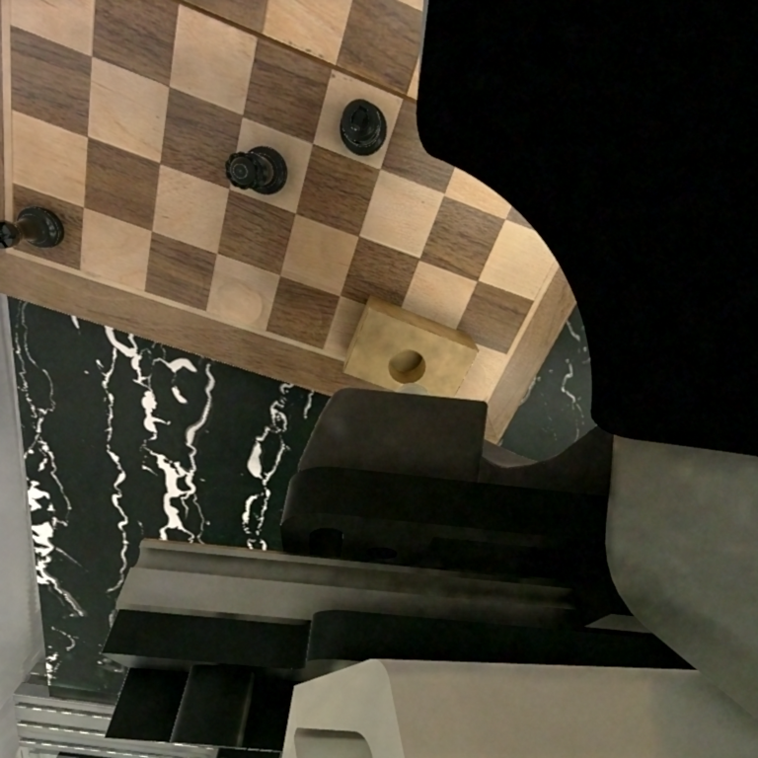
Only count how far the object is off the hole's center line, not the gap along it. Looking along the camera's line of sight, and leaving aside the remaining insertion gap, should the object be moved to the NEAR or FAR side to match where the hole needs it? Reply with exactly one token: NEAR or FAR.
NEAR
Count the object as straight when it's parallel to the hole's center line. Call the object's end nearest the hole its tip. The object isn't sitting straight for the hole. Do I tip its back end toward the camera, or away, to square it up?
Away
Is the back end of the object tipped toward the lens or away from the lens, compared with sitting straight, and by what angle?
Toward the lens, 7°
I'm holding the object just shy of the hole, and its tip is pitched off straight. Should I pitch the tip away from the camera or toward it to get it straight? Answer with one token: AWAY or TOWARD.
TOWARD
